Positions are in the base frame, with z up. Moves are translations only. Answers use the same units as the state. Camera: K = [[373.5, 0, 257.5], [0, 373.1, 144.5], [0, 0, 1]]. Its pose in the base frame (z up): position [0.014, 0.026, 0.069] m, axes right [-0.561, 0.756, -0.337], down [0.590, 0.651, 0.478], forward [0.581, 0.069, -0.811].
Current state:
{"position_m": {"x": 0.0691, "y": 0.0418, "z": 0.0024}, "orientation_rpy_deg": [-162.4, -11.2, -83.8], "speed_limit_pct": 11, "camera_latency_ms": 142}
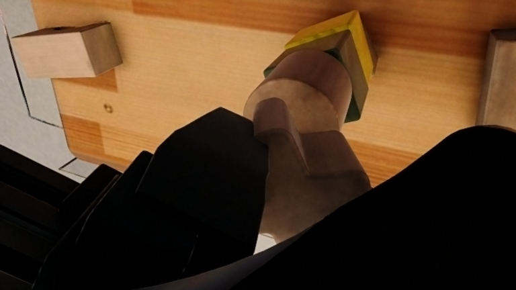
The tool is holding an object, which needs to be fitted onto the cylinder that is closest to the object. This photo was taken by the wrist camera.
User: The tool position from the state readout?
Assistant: {"x": 0.0691, "y": 0.0418, "z": 0.0024}
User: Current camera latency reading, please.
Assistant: 142 ms
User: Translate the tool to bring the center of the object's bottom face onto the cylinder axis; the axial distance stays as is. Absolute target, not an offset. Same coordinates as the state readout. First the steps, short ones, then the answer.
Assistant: Now at {"x": 0.0691, "y": 0.0418, "z": 0.0024}
Move by {"x": 0.0001, "y": -0.0031, "z": 0.0000}
x: 0.0691 + 0.0001 = 0.0692
y: 0.0418 - 0.0031 = 0.0387
z: 0.0024 + 0.0000 = 0.0024
Answer: {"x": 0.0692, "y": 0.0387, "z": 0.0024}
